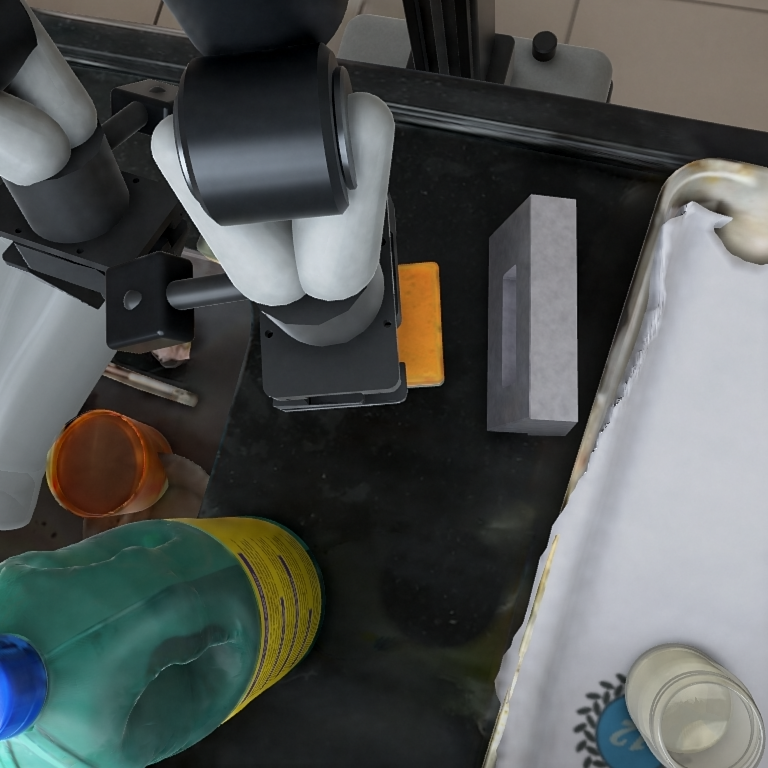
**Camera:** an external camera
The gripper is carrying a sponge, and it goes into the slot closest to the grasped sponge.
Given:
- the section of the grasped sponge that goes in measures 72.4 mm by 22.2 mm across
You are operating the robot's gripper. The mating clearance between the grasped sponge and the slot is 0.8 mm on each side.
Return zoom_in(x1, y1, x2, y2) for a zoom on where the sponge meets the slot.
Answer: zoom_in(350, 220, 590, 460)
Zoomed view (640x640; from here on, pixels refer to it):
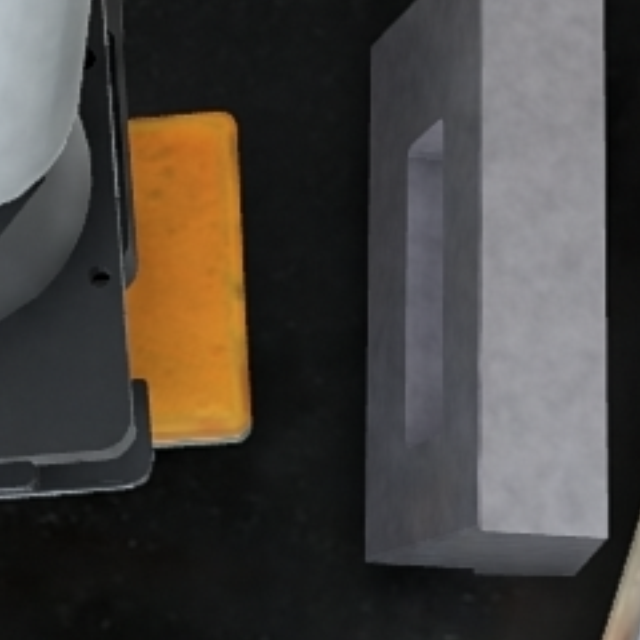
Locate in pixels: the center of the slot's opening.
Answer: (424, 285)
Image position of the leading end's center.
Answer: (244, 276)
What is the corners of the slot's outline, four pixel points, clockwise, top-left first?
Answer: (407, 146), (444, 115), (442, 434), (405, 450)
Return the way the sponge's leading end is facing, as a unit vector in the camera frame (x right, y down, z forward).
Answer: [1.00, -0.05, -0.07]
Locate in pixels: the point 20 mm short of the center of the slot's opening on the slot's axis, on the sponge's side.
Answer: (341, 278)
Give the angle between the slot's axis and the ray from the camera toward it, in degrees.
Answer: 70.1
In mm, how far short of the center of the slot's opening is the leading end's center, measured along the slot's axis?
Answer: 44 mm
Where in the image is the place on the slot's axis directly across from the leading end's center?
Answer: (239, 269)
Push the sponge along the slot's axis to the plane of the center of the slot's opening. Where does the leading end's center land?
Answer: (430, 292)
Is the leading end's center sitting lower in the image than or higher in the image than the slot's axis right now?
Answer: lower
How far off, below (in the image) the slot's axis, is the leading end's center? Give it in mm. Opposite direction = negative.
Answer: 1
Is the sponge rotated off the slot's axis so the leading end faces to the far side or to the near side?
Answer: near side
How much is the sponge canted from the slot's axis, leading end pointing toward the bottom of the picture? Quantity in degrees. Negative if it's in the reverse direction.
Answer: -8.2
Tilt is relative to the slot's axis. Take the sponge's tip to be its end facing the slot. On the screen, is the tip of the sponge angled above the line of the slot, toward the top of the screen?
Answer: Yes
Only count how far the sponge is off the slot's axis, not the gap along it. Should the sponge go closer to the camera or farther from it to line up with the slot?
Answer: Farther
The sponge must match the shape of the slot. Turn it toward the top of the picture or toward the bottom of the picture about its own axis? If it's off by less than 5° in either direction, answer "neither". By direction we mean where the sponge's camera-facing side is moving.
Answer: neither
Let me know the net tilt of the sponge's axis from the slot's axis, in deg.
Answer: 16.6
